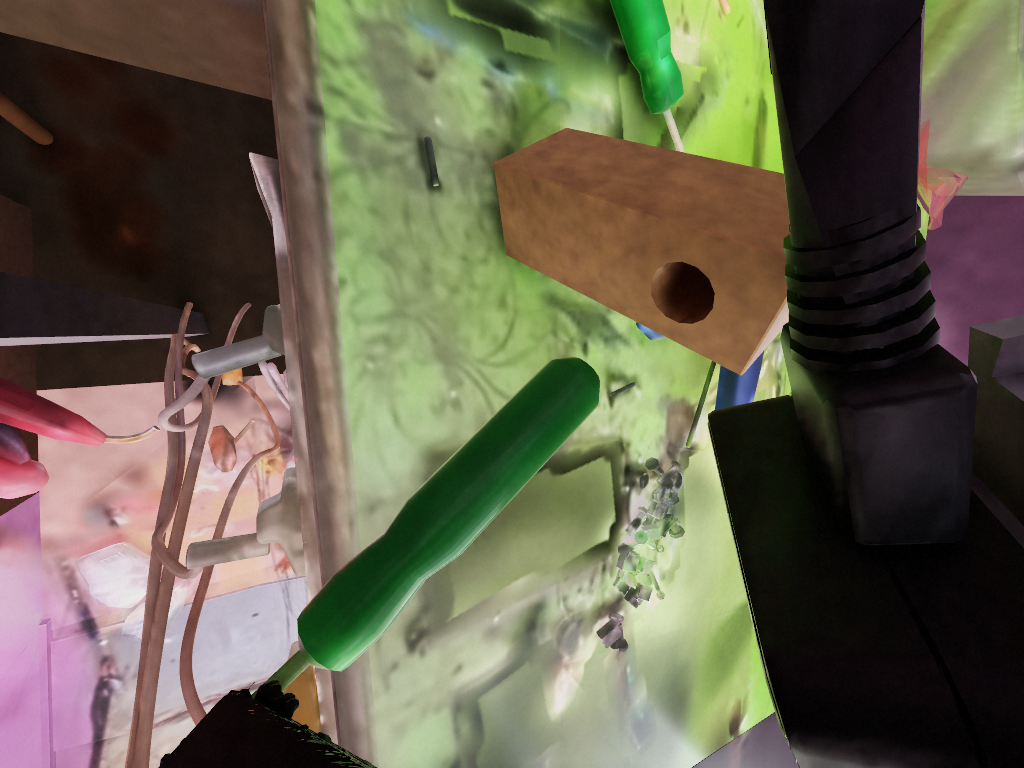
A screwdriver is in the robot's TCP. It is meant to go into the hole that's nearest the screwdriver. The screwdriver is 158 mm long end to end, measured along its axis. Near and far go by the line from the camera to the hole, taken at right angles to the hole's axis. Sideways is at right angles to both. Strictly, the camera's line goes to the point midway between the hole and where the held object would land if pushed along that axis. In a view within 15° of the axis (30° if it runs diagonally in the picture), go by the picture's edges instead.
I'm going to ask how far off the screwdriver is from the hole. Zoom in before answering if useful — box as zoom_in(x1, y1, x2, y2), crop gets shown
zoom_in(380, 100, 820, 540)
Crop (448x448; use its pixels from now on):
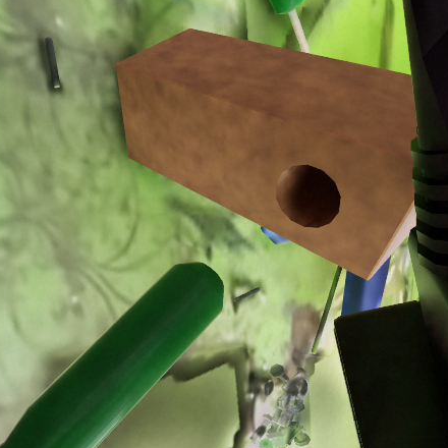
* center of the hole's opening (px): (305, 197)
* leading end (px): (208, 276)
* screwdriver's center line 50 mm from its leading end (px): (60, 425)
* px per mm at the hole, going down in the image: 3.8
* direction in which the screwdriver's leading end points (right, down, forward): [0.70, -0.66, 0.28]
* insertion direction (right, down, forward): [0.73, -0.58, 0.36]
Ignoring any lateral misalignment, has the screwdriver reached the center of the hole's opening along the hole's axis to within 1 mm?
no
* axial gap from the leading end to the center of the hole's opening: 33.7 mm
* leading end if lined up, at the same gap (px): (225, 268)
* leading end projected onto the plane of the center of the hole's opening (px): (285, 210)
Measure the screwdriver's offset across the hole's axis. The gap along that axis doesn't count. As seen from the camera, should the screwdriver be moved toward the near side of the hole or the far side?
near
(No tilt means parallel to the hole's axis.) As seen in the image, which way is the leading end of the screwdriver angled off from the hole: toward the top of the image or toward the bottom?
top
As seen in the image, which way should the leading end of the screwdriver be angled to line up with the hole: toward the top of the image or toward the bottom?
bottom
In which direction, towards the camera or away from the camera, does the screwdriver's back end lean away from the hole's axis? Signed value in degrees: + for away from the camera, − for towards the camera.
5.2
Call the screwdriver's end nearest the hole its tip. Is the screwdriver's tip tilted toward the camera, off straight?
Yes.
